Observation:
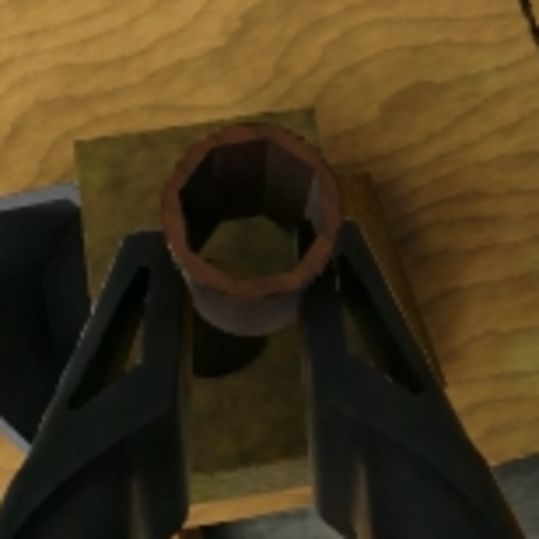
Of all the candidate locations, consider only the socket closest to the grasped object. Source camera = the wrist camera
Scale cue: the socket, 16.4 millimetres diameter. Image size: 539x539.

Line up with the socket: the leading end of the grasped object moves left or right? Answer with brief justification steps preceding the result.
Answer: Leading end at (250, 268), socket at (209, 317)
Gap along the axis ≈ 21.1 mm
Pushed straight in, it lands at (248, 327)
Its miss has a component of 38.6 px right
Scale that way ≈ 7.71 px/mm
Offset = 38.6 / 7.71 = 5.0 mm
So: left
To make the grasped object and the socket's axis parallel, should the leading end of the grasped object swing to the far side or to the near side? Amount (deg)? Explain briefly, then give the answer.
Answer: Leading end at (250, 268)
30 mm back along its center line: (252, 208)
If it were straight, that would be at (253, 139)
The difference has a component of 65.8 px to the near side
At about 10.78 px/mm, that's 65.8 / 10.78 = 6.1 mm
Its rear end leans asin(6.1 / 30) = 12° that way, so its leading end points to the far side
So: 12° to the near side
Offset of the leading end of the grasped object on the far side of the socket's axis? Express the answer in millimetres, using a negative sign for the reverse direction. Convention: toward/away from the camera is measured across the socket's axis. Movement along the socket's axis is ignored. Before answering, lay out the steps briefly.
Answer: Leading end at (250, 268), socket at (209, 317)
Gap along the axis ≈ 21.1 mm
Pushed straight in, it lands at (248, 327)
Its miss has a component of 11.5 px to the near side
Scale that way ≈ 7.27 px/mm
Offset = 11.5 / 7.27 = 1.6 mm
So: -1.6
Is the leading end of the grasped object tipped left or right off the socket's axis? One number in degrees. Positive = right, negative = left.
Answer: 1
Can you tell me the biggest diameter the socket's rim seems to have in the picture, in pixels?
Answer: 126
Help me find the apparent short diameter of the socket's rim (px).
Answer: 118
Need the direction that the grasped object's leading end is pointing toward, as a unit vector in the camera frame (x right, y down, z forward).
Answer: [0.02, 0.31, 0.95]
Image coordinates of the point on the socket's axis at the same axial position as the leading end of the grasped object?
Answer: (204, 257)
